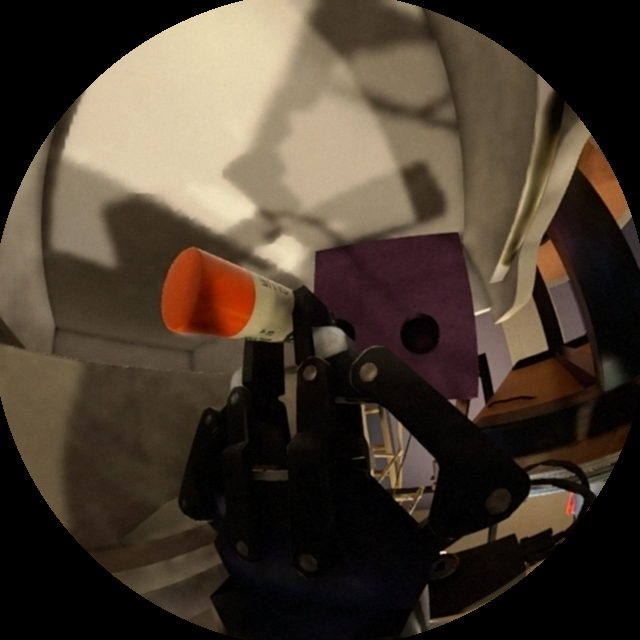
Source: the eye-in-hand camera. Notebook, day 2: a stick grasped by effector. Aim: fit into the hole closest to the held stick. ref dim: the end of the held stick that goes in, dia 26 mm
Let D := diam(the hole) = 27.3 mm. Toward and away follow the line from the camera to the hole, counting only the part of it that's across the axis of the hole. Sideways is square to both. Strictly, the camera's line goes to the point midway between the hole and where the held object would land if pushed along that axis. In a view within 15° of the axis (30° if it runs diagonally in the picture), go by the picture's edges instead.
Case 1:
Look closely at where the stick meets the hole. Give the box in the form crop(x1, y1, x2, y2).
crop(170, 200, 350, 380)
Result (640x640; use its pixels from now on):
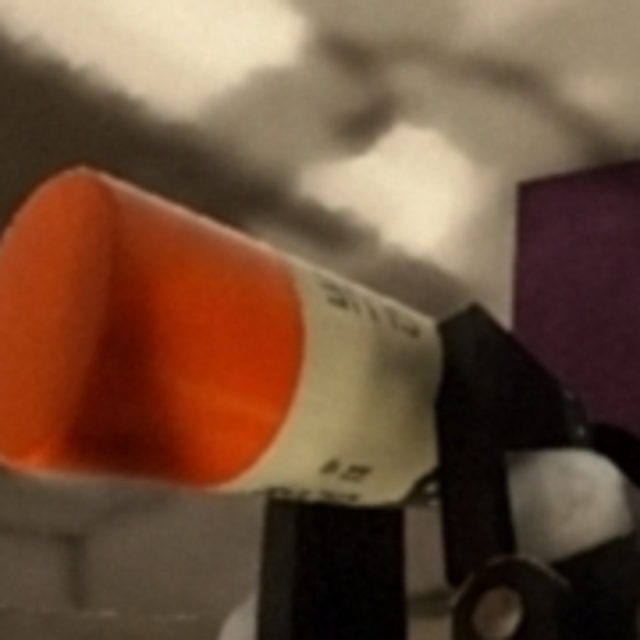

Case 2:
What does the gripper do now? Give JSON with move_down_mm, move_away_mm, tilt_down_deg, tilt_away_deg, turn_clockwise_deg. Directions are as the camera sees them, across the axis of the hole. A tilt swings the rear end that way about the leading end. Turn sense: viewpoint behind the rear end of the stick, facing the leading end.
{"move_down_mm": 2.3, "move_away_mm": -5.0, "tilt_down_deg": -5, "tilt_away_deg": 0, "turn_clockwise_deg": 0}
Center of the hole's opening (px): (593, 487)
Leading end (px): (526, 443)
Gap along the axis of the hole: 24.9 mm
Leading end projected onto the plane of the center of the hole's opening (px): (577, 467)
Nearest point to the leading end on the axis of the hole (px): (544, 466)
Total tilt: 5°
